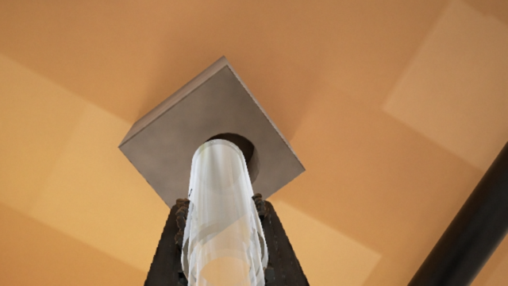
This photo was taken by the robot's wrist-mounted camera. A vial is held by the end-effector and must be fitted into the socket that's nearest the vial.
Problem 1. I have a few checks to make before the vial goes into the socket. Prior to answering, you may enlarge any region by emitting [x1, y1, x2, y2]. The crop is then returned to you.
[160, 110, 290, 240]
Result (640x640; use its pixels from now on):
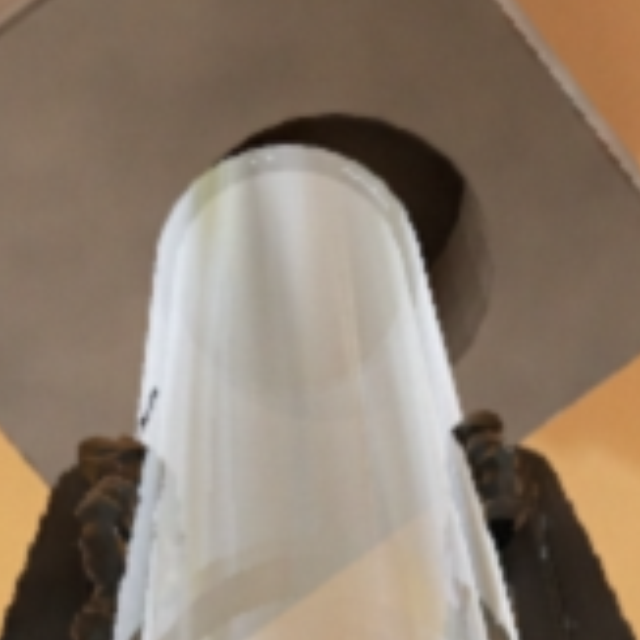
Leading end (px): (288, 268)
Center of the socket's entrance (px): (333, 269)
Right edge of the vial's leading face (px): (419, 256)
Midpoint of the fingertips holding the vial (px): (303, 500)
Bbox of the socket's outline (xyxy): [171, 112, 494, 421]
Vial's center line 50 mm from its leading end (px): (307, 561)
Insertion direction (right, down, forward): [-0.08, -0.24, 0.97]
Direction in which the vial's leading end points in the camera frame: [-0.08, -0.23, 0.97]
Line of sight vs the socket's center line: 16°
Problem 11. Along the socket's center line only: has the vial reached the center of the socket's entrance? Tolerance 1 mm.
Yes
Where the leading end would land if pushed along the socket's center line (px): (288, 267)
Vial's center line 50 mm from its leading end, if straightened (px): (306, 565)
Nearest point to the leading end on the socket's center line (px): (334, 270)
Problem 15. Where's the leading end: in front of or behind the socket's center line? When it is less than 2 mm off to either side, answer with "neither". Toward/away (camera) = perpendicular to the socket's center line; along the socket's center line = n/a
neither
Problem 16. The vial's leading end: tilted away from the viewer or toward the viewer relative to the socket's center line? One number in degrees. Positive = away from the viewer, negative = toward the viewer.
0
